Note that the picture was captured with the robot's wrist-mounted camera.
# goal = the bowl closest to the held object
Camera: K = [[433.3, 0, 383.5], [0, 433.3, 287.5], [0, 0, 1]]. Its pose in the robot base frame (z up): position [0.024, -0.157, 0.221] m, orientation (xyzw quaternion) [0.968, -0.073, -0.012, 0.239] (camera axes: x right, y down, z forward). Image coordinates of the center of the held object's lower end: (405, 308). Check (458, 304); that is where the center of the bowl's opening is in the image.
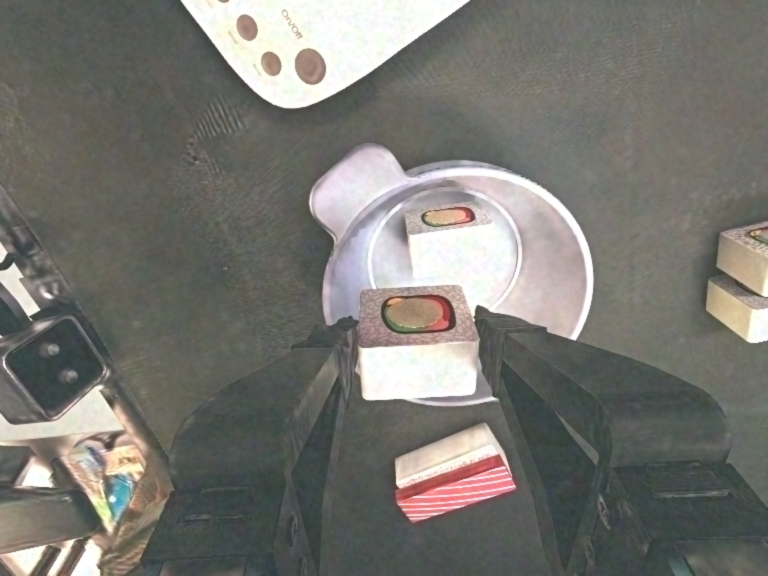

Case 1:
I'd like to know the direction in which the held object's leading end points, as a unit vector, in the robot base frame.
[-0.02, 0.02, -1.00]
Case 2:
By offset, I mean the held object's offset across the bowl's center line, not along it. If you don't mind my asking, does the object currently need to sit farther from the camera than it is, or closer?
farther
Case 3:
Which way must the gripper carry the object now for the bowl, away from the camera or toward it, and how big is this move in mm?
Away from the camera, 7.5 mm.
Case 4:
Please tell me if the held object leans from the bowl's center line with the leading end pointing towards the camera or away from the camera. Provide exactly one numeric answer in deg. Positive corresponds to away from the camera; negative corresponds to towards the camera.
-1.2
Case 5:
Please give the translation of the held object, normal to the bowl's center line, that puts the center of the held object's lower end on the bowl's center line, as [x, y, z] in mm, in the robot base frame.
[23.2, -5.4, 0.0]
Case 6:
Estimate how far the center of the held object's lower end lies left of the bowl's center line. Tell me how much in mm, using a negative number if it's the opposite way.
22.6
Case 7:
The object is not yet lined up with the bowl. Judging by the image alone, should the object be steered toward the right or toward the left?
Toward the right
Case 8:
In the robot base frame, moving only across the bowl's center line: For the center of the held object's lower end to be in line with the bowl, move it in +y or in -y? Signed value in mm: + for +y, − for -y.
-5.4
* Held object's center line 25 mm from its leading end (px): (410, 342)
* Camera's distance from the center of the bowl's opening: 19.5 cm
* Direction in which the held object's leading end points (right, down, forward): [-0.03, -0.48, 0.88]
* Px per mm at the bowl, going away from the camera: 1.9
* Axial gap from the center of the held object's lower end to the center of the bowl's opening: 6.2 mm
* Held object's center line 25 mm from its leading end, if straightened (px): (409, 342)
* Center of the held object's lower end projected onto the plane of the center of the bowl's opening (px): (404, 301)
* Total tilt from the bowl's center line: 1.6 deg
